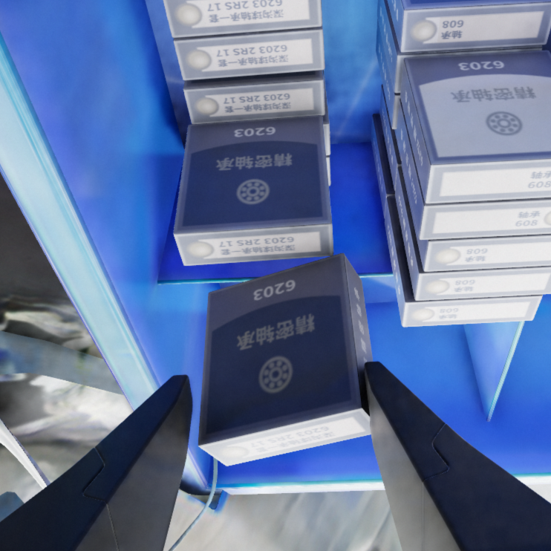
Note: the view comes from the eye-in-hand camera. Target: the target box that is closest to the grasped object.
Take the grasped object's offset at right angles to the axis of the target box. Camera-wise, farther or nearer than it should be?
Nearer
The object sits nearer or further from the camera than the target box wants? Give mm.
Nearer, 1.9 mm.
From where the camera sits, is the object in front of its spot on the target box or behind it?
in front
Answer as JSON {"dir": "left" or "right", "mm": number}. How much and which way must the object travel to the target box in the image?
{"dir": "left", "mm": 5.0}
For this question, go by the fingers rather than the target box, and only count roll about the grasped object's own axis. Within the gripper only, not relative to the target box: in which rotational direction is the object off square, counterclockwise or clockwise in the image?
Counterclockwise
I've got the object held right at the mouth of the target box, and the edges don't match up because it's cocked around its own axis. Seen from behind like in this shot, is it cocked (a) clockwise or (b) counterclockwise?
b
